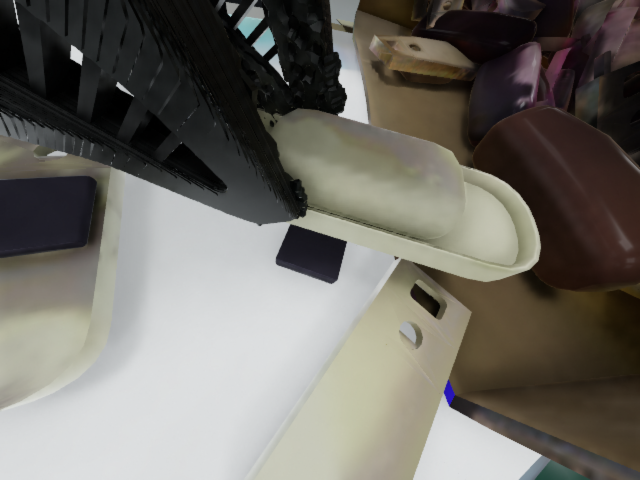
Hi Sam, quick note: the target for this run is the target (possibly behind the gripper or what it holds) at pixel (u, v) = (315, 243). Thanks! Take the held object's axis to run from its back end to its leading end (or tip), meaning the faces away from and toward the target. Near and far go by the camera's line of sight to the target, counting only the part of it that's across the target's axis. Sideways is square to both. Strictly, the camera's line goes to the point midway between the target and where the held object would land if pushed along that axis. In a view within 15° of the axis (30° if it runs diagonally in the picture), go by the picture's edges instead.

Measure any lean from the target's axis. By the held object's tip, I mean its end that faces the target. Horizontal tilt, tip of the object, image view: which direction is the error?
Right

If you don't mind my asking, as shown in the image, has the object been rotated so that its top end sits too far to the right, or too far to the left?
Its top end sits 7.3° too far to the left.

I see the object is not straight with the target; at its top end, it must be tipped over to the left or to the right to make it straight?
It must be tipped to the right.

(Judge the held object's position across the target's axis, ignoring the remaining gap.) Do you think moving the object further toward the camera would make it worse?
No

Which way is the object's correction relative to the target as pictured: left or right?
Right
